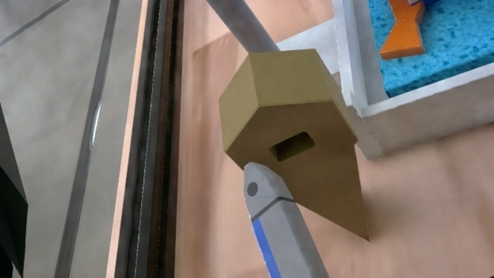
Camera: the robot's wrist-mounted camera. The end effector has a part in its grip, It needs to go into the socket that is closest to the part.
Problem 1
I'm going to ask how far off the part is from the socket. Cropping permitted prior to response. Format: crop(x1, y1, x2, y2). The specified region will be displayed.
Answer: crop(140, 78, 340, 278)
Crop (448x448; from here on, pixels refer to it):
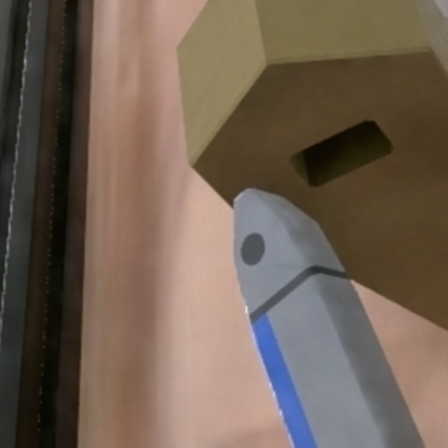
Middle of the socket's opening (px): (341, 154)
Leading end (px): (257, 197)
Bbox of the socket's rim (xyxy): [285, 117, 396, 189]
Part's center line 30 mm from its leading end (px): (343, 411)
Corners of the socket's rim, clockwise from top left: (285, 158), (371, 117), (396, 150), (312, 189)
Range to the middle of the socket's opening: 15.2 cm
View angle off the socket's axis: 48.2°
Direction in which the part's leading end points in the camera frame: [-0.31, -0.76, 0.57]
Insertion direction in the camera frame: [-0.11, -0.72, 0.69]
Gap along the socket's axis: 7.9 mm
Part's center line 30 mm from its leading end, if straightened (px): (289, 407)
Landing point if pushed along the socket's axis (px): (250, 151)
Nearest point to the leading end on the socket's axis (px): (351, 199)
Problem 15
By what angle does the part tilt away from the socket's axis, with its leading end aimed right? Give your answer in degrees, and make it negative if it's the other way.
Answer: -10.8
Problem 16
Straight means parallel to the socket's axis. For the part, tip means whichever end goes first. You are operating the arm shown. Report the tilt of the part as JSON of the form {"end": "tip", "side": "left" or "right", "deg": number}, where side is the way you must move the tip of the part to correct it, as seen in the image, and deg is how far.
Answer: {"end": "tip", "side": "right", "deg": 10.8}
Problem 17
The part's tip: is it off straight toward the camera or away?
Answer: Toward, by 8.7°.
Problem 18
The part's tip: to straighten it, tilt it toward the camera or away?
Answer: Away, by 8.7°.
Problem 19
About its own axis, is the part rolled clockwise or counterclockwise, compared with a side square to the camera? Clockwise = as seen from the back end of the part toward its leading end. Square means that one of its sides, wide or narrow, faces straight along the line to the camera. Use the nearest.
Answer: Counterclockwise
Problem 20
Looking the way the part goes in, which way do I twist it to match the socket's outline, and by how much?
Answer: Clockwise, 17.8°
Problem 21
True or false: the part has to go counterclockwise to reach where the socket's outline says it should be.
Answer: False.
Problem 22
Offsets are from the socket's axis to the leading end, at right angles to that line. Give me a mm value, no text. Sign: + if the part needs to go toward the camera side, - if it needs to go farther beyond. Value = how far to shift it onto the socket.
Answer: -3.9
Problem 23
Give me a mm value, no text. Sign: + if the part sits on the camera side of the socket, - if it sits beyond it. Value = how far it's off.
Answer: 3.9
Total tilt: 13.8°
